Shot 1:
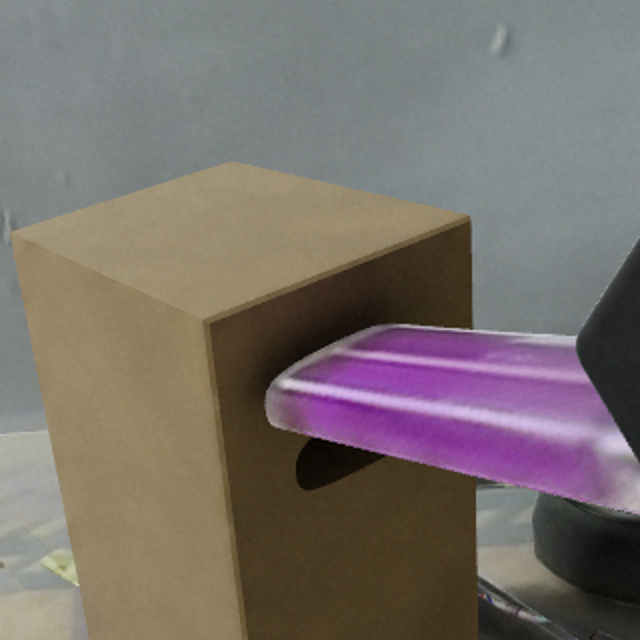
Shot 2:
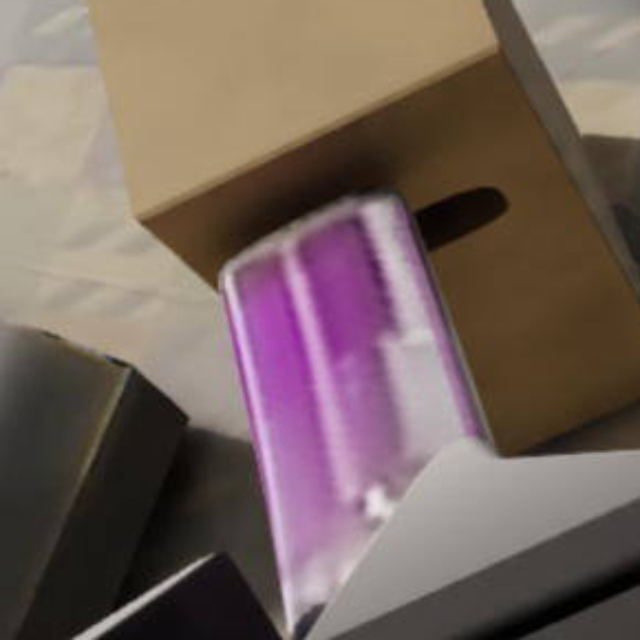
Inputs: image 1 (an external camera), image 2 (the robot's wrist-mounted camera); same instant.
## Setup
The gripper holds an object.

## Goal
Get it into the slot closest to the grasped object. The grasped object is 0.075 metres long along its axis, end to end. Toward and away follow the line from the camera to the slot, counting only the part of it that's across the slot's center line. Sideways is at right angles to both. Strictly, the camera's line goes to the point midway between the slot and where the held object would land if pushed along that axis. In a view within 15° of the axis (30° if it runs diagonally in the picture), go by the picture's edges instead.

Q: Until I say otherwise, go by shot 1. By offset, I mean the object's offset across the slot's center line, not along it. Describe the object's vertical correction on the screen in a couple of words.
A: Move it down
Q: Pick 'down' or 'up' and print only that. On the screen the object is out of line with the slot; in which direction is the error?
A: up
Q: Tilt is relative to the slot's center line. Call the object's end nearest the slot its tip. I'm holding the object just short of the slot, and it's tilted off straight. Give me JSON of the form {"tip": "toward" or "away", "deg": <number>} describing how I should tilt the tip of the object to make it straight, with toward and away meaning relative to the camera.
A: {"tip": "toward", "deg": 7}
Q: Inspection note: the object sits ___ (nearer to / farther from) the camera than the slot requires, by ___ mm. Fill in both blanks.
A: Nearer to, 14.9 mm
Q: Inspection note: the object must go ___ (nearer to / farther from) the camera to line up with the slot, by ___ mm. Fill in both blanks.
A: Farther from, 14.9 mm
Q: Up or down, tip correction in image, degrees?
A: Up 11°
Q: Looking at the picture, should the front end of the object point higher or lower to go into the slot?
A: higher
